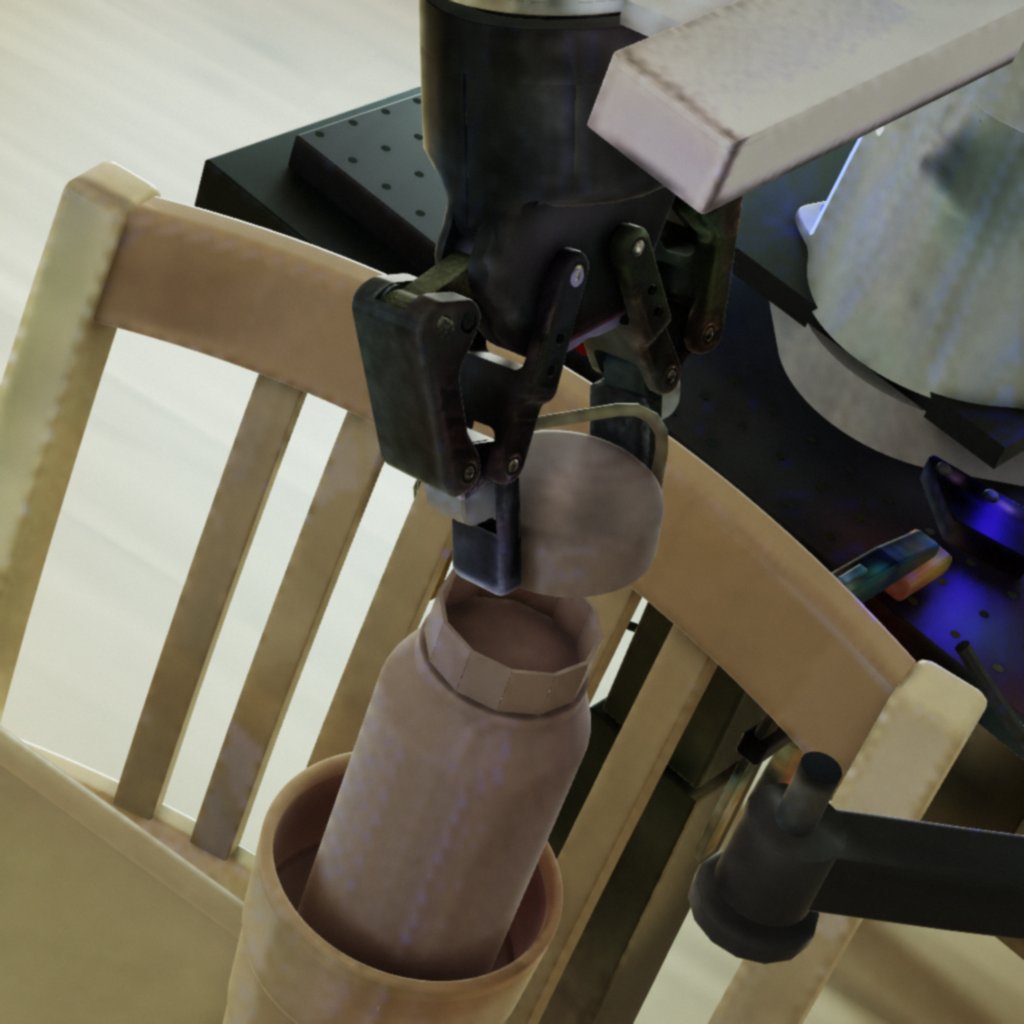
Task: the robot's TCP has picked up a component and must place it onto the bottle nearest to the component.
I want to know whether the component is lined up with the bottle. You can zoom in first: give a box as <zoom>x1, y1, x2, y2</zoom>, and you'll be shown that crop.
<zoom>290, 370, 790, 870</zoom>
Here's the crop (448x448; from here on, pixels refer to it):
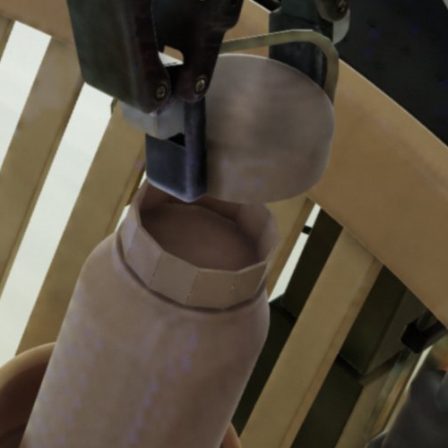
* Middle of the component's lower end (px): [240, 148]
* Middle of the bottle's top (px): [207, 218]
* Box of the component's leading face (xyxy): [151, 95, 328, 204]
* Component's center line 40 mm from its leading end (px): [255, 50]
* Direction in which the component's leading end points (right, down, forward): [-0.11, 0.79, 0.60]
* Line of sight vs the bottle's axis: 49°
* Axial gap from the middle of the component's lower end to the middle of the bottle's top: 36.9 mm
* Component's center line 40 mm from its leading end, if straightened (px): [275, 58]
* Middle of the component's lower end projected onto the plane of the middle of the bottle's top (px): [209, 226]
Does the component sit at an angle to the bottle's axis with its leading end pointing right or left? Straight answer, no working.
Right
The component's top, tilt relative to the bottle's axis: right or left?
Left
